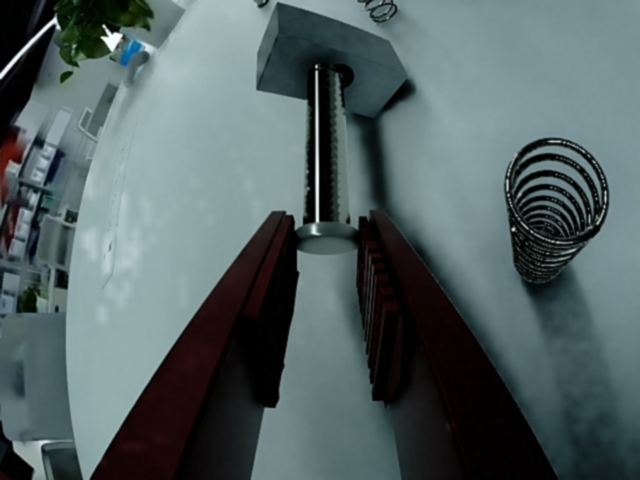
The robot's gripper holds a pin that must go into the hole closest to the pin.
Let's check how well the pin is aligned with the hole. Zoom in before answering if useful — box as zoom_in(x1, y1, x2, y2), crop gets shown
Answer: zoom_in(250, 20, 420, 190)
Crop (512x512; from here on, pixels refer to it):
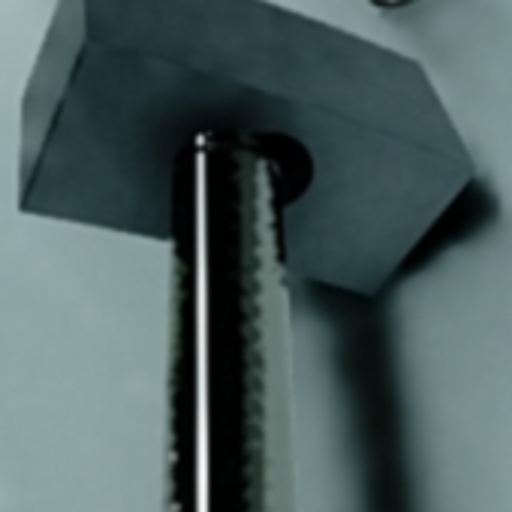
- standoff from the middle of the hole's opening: 3 mm
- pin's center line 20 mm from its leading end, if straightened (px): (253, 288)
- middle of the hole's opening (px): (261, 173)
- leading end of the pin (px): (226, 168)
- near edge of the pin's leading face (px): (215, 129)
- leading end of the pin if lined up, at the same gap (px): (265, 186)
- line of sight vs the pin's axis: 41°
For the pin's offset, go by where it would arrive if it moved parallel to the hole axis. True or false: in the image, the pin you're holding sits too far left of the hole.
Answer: True
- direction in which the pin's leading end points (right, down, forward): [0.00, -0.95, 0.30]
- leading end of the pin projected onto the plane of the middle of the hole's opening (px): (223, 155)
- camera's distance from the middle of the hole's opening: 11.0 cm
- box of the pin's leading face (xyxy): [173, 128, 279, 204]
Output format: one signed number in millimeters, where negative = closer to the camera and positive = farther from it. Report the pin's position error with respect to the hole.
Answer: -4
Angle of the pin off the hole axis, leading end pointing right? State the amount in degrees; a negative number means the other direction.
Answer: 8
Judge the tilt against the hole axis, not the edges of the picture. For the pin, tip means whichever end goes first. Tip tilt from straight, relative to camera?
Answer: 2° toward the camera.
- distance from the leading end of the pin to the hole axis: 6 mm
